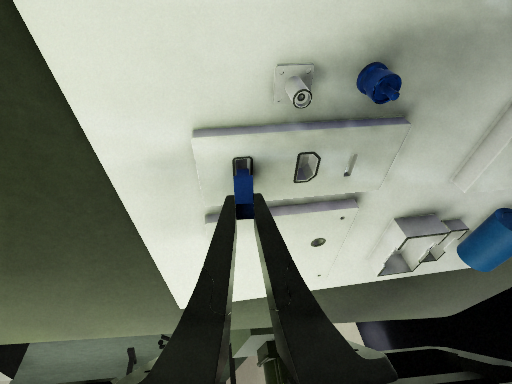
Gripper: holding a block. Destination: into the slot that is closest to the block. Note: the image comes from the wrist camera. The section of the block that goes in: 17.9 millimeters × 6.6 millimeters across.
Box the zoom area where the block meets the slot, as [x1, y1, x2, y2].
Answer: [200, 140, 300, 240]
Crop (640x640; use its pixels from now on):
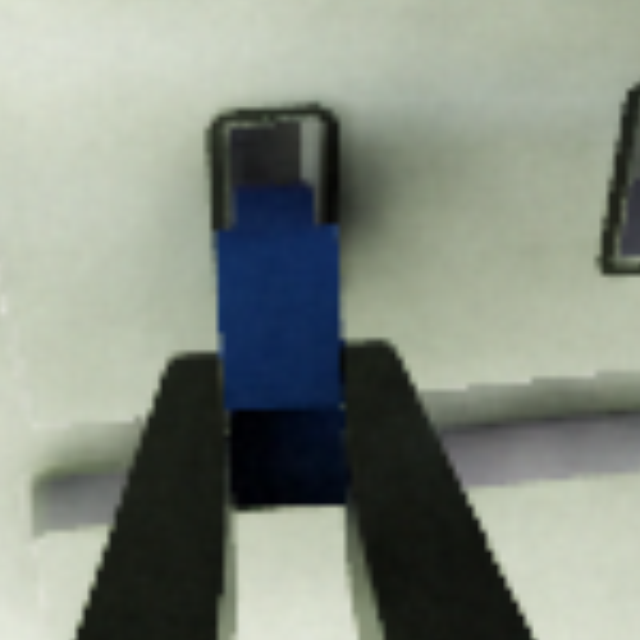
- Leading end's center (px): (275, 273)
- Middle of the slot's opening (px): (275, 214)
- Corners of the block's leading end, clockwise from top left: (233, 184), (311, 181), (314, 355), (241, 358)
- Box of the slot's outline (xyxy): [227, 121, 318, 300]
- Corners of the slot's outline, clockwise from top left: (227, 128), (317, 121), (318, 292), (236, 300)
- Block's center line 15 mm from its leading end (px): (281, 373)
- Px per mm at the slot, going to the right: 11.4
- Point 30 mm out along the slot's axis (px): (318, 475)
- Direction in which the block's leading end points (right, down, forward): [-0.07, -0.56, 0.82]
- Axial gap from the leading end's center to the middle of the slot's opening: 3.7 mm
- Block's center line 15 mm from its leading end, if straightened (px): (295, 397)
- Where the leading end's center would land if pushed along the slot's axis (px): (271, 245)
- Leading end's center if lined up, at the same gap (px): (279, 242)

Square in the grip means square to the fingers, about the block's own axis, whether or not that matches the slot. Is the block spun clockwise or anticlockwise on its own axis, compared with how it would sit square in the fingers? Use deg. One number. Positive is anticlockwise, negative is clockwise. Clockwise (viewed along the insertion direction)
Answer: -1

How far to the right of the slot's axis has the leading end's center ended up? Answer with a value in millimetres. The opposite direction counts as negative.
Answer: -0.8

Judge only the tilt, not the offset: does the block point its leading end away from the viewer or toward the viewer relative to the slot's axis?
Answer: Away

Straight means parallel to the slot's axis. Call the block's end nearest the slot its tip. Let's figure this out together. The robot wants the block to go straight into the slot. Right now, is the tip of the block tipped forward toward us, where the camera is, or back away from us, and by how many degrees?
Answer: Back away from us, 10 degrees.

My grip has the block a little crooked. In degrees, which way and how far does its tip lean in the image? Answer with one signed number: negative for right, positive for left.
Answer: -3°

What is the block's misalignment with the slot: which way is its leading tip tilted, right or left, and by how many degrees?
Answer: Right, 3 degrees

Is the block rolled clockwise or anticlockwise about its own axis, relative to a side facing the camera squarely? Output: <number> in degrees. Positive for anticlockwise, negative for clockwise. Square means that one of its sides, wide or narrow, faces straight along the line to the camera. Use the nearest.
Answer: -1

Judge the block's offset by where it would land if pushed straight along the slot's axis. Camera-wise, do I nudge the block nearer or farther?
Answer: nearer

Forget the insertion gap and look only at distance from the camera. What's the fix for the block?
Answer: Move it toward the camera.

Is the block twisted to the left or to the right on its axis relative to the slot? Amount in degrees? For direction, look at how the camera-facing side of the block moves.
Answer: 0°

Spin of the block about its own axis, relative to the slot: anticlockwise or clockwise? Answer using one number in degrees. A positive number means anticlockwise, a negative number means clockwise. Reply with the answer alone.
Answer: 0
